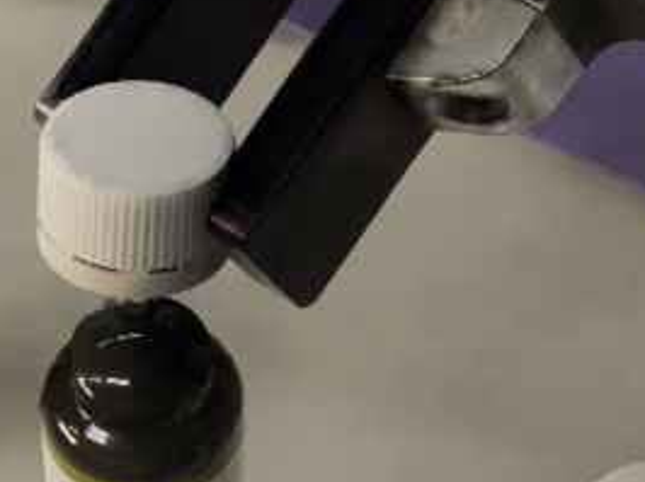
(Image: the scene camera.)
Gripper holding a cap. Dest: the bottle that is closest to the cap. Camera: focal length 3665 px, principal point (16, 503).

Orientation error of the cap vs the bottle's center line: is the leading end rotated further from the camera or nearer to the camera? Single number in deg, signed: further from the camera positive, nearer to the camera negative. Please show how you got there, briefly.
Leading end at (135, 237)
10 mm back along its center line: (137, 164)
If it were straight, that would be at (132, 178)
The difference has a component of 15.5 px further from the camera
At about 7.25 px/mm, that's 15.5 / 7.25 = 2.1 mm
Its top leans asin(2.1 / 10) = 12° that way, so its leading end points nearer to the camera
Answer: -12

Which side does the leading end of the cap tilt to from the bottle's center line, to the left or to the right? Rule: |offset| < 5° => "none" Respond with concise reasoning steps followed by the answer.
Leading end at (135, 237)
10 mm back along its center line: (137, 164)
If it were straight, that would be at (132, 178)
The difference has a component of 5.6 px to the right
At about 9.38 px/mm, that's 5.6 / 9.38 = 0.6 mm
Its top leans asin(0.6 / 10) = 3° that way, so its leading end points to the left
Answer: none

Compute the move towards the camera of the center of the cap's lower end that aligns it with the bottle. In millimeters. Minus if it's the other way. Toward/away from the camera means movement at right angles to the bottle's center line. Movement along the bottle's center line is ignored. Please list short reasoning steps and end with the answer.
Leading end at (135, 237), bottle at (140, 349)
Gap along the axis ≈ 20.9 mm
Pushed straight on, it lands at (140, 352)
Its miss has a component of 3.0 px nearer to the camera
Scale that way ≈ 7.06 px/mm
Offset = 3.0 / 7.06 = 0.4 mm
Answer: -0.4
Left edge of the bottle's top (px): (68, 352)
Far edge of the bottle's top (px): (137, 292)
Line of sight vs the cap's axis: 51°
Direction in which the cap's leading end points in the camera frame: [0.00, 0.73, 0.69]
